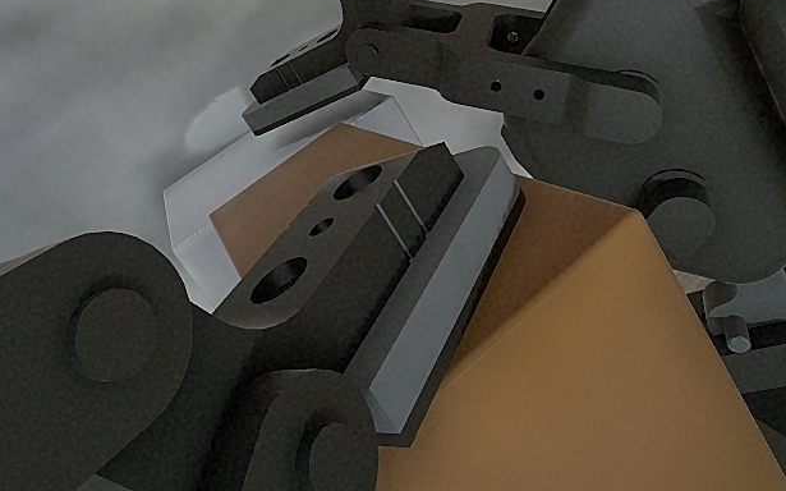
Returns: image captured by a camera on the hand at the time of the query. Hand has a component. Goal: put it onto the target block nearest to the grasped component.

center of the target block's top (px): (354, 270)
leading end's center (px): (336, 257)
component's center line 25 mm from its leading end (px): (372, 290)
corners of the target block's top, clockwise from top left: (169, 250), (393, 93), (511, 288), (315, 449)
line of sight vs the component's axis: 23 degrees
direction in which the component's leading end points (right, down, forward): [-0.32, -0.03, 0.95]
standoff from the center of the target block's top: 7.5 mm
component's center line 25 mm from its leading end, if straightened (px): (370, 294)
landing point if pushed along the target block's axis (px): (328, 248)

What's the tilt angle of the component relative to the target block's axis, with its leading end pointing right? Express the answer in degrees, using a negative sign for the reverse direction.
-1

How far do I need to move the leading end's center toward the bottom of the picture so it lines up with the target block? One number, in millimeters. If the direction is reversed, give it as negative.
+6.6

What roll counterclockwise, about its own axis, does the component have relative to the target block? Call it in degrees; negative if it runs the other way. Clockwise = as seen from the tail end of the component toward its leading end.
0

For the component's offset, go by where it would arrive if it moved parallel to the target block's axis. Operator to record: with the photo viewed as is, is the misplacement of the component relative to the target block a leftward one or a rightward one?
Leftward

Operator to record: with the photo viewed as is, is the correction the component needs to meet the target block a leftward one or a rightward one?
Rightward

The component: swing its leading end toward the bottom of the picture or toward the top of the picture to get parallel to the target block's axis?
up

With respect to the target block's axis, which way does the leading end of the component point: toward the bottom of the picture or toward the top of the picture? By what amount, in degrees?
2 degrees down
